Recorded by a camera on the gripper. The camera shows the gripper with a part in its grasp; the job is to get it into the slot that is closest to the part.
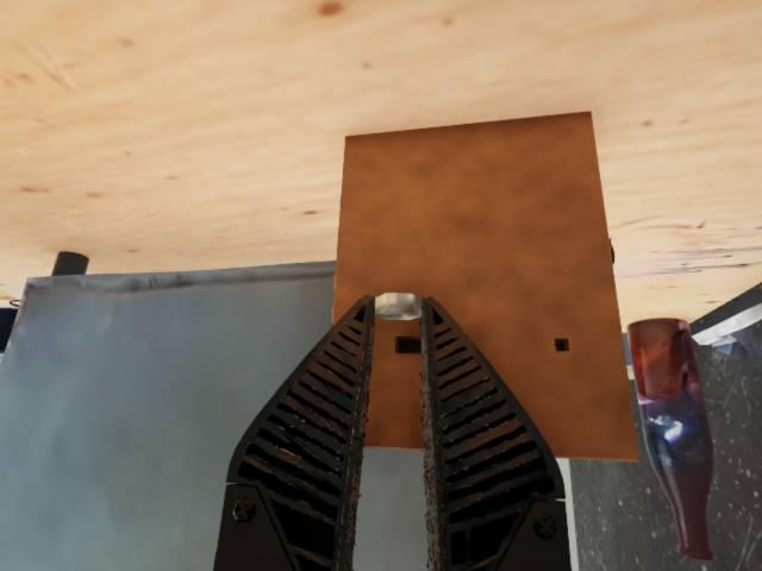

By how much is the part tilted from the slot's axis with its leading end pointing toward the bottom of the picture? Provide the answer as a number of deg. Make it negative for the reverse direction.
-2
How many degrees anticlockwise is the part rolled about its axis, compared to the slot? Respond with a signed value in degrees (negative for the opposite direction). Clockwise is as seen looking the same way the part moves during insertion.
0
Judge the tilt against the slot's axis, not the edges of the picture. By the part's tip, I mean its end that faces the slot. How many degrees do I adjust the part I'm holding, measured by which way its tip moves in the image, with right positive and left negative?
11°
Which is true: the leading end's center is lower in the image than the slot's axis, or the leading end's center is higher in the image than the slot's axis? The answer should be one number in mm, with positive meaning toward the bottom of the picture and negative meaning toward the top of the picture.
-3.6
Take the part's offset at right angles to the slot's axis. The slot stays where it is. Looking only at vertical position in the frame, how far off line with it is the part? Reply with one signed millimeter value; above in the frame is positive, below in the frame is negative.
+3.6 mm
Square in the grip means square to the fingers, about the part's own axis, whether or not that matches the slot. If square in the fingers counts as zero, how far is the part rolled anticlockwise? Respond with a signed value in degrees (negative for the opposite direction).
1
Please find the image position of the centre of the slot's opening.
(413, 344)
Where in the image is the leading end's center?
(397, 311)
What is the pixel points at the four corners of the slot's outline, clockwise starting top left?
(395, 336), (433, 336), (433, 353), (394, 352)
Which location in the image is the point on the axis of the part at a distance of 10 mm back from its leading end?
(398, 303)
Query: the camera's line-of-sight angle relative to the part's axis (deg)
13
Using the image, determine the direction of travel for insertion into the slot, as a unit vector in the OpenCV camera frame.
[0.20, 0.31, 0.93]
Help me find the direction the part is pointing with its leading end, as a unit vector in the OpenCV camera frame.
[0.02, 0.28, 0.96]
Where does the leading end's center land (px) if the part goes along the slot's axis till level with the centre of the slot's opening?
(413, 335)
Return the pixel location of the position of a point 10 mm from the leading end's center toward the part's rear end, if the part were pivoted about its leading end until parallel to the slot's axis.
(391, 302)
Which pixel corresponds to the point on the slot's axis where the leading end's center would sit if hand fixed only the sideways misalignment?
(398, 323)
